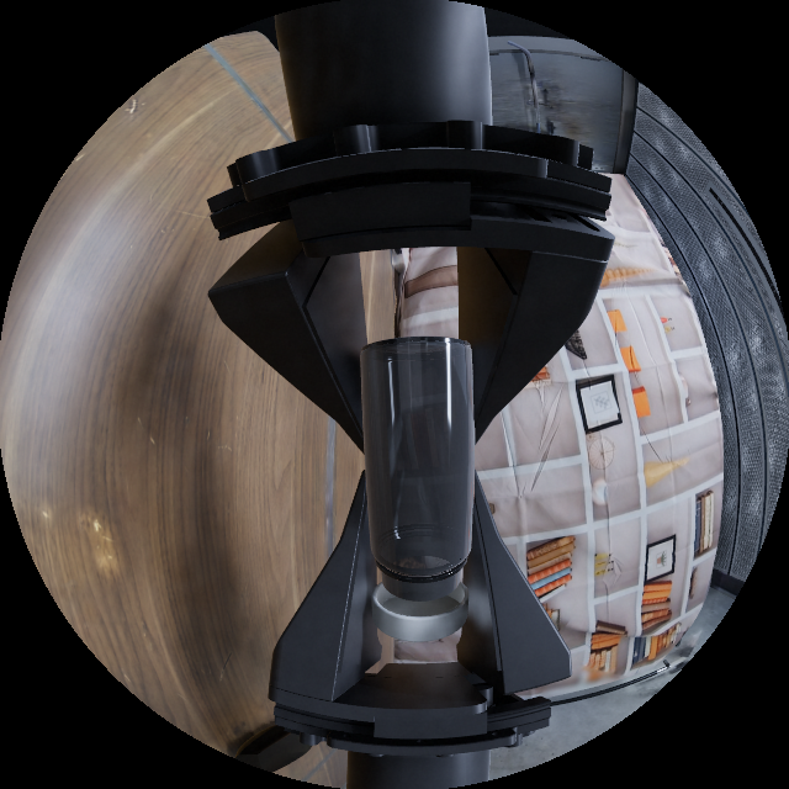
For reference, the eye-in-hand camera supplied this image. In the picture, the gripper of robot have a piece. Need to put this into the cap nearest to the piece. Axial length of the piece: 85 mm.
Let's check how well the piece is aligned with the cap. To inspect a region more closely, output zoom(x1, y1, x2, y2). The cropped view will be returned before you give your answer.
zoom(150, 320, 580, 750)
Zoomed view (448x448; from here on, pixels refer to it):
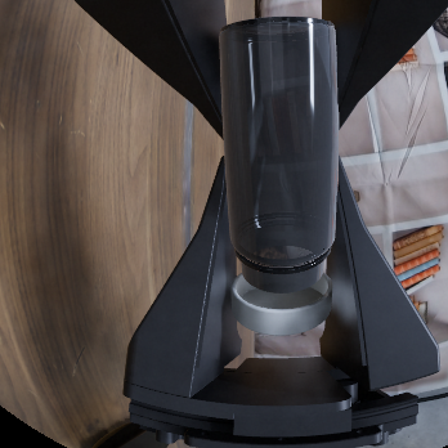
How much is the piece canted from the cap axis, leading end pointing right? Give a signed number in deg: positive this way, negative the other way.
0
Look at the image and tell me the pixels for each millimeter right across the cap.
2.9
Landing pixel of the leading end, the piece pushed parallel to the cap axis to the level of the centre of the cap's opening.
(282, 275)
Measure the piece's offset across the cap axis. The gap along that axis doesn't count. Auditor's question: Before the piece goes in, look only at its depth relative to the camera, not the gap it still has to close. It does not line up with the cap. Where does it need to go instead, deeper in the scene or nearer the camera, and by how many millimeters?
Nearer the camera, 6.6 mm
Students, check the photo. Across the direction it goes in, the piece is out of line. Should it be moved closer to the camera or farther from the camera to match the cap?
Closer
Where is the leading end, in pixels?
(282, 267)
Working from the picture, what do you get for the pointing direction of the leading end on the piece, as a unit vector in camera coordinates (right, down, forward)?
[0.04, 1.00, 0.00]
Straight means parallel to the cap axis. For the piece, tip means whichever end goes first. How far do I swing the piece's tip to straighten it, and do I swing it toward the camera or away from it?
11°, toward the camera
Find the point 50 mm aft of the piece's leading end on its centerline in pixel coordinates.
(281, 139)
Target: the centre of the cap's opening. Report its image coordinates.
(281, 283)
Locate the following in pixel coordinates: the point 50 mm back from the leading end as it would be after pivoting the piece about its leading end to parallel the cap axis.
(281, 135)
